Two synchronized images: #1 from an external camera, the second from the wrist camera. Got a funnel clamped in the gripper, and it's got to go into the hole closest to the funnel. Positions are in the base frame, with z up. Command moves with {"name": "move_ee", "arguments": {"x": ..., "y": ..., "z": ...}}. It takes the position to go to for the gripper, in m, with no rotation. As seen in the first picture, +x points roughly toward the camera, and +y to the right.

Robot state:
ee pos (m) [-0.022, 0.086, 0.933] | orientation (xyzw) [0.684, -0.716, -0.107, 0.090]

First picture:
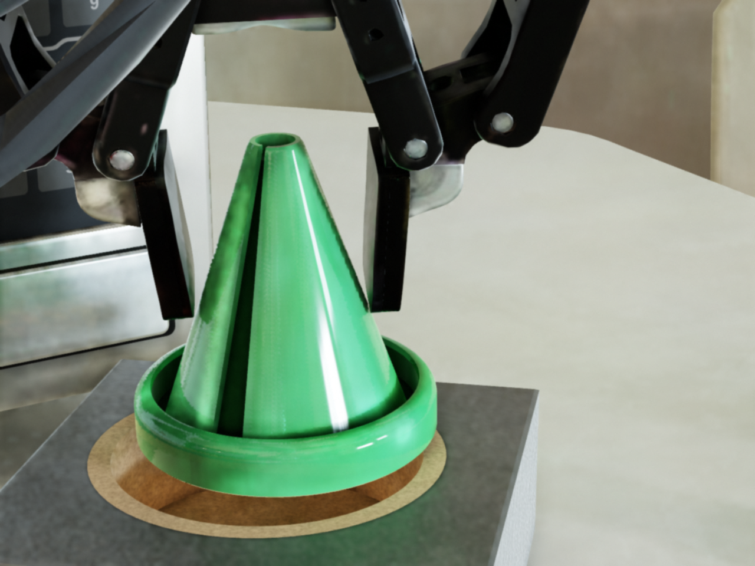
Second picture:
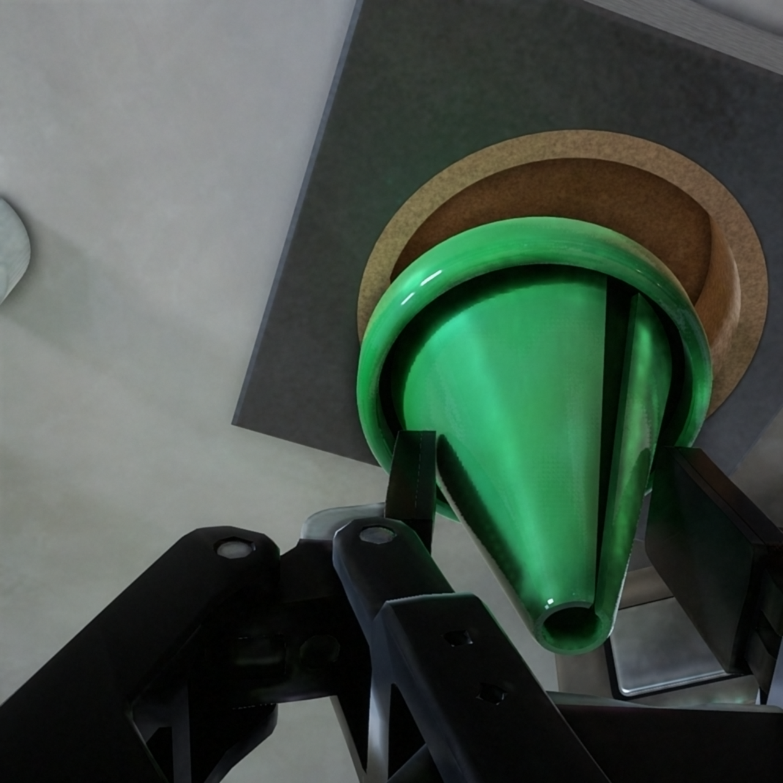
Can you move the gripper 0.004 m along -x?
{"name": "move_ee", "arguments": {"x": -0.026, "y": 0.086, "z": 0.933}}
